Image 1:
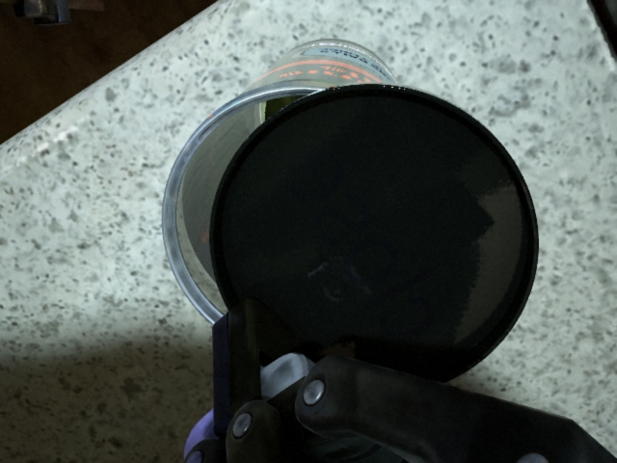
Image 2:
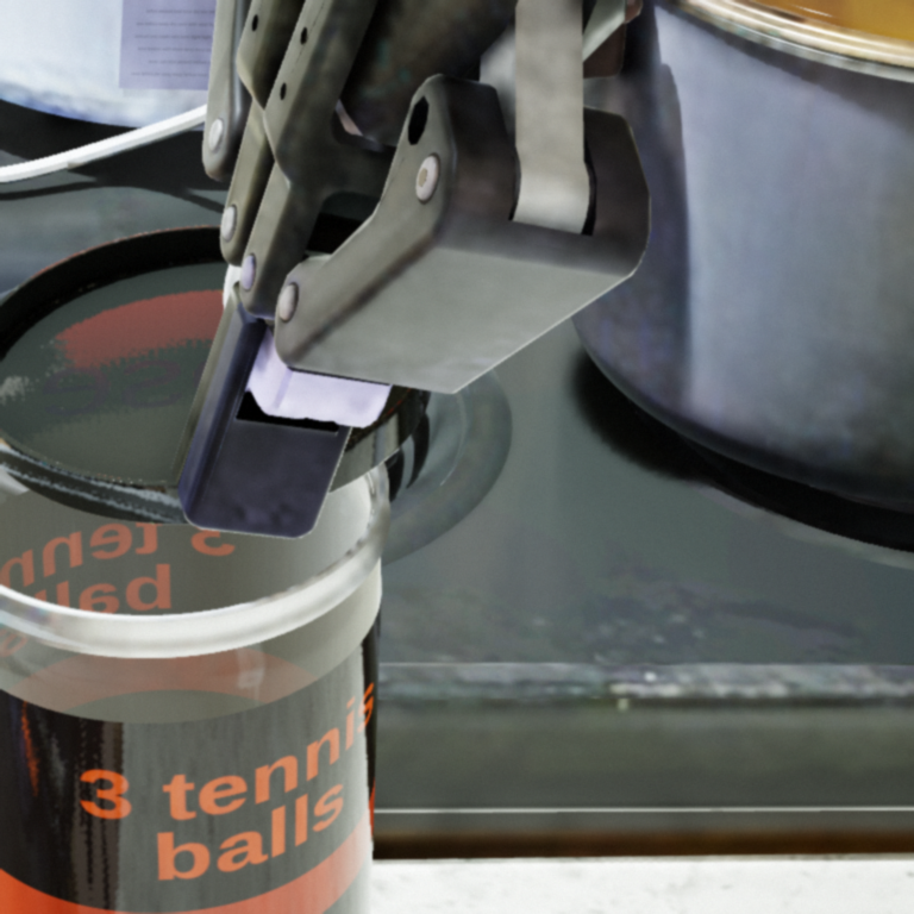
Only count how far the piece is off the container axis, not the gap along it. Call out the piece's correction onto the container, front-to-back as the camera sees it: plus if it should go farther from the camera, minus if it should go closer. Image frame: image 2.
-14.9 mm

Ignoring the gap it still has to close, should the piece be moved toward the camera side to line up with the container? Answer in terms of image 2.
Yes

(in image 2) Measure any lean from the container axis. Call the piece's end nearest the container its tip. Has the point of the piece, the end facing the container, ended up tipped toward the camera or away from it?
Away from it

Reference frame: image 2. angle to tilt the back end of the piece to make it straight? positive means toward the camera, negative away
-3°

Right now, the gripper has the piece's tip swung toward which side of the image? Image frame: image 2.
Right

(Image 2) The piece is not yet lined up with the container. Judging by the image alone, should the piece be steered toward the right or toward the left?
Toward the left

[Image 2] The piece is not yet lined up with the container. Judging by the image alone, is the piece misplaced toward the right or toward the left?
Toward the right
